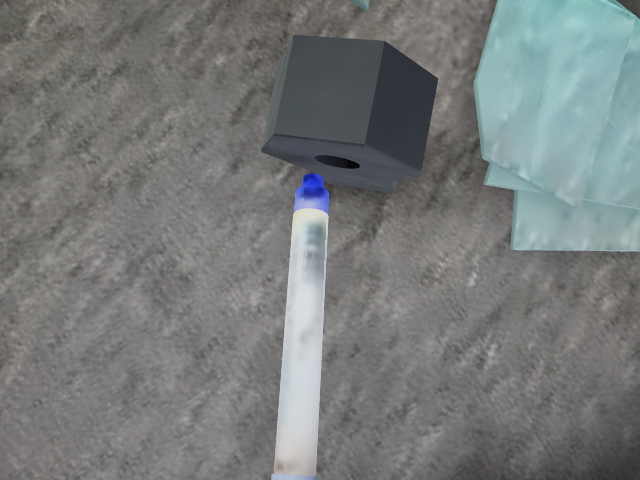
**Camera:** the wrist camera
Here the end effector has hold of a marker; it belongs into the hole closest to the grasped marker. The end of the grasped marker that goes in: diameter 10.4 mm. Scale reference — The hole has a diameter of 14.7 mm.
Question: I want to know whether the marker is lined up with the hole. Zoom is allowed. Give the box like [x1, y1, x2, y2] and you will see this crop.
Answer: [210, 100, 400, 290]
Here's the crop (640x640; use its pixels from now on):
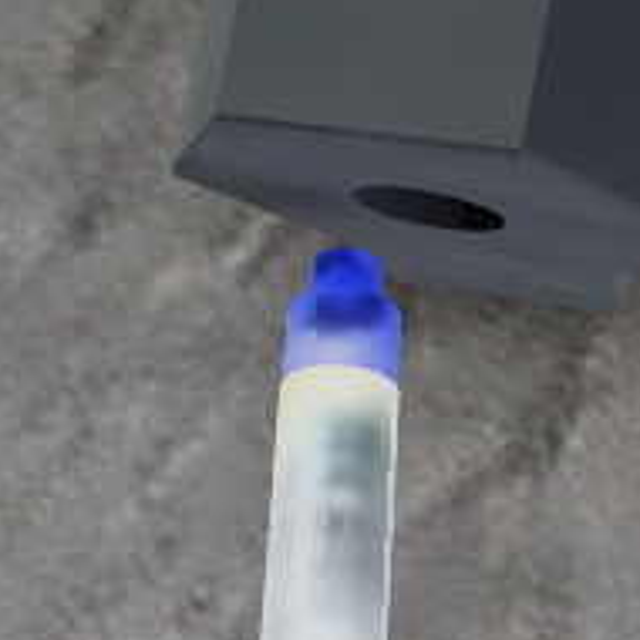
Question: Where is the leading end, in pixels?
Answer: [347, 264]
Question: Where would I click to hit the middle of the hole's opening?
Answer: [428, 209]
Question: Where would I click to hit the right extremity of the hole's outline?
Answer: [506, 225]
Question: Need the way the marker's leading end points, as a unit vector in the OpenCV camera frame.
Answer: [0.05, -0.92, 0.38]
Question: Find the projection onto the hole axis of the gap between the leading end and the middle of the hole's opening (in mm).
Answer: 6.1
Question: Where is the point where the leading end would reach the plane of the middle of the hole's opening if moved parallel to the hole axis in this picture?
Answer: [359, 202]
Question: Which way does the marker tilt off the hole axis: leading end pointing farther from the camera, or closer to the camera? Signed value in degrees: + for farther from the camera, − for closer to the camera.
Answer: 19
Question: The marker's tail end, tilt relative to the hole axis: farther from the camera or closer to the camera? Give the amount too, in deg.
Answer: 19° closer
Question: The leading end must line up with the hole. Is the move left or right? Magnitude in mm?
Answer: 6.5 mm right
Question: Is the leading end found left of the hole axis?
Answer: yes
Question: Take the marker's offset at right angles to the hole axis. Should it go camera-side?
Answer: Yes.
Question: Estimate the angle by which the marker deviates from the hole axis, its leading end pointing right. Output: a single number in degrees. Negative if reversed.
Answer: -7
